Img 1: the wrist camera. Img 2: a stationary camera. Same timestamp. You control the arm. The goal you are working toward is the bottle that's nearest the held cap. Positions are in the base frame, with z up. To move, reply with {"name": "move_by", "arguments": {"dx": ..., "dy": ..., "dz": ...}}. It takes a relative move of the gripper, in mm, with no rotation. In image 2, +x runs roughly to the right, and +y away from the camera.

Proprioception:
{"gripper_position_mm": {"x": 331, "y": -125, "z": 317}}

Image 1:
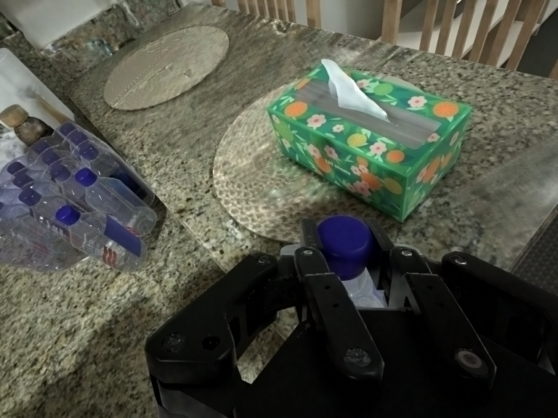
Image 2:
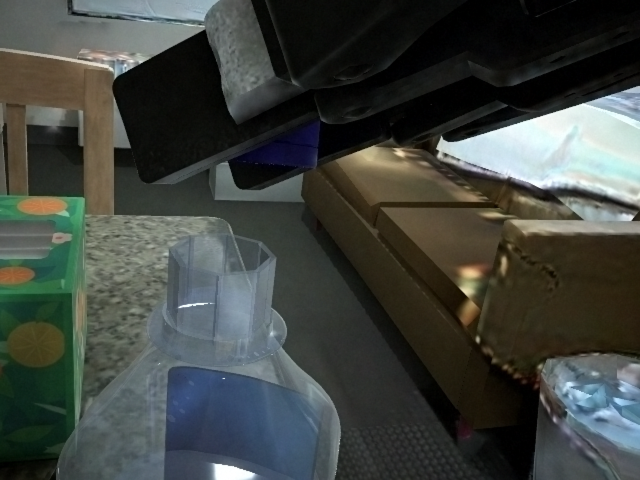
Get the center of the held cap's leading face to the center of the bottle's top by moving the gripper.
{"name": "move_by", "arguments": {"dx": -3, "dy": 4, "dz": -23}}
